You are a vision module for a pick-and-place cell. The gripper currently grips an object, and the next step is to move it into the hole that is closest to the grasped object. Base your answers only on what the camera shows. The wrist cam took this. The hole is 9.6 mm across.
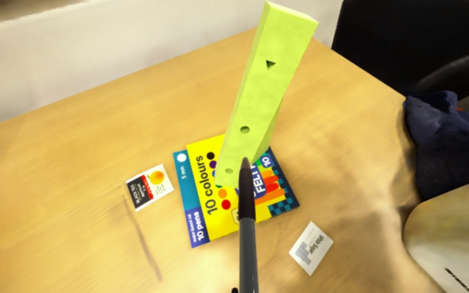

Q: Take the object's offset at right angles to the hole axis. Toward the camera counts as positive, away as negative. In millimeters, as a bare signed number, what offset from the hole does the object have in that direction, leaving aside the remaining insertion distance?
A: 2.9

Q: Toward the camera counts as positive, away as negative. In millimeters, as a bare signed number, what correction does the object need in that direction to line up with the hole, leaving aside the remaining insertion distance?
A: -2.9

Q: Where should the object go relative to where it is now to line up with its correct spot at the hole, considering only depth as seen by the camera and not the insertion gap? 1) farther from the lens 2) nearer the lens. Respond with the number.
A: 1
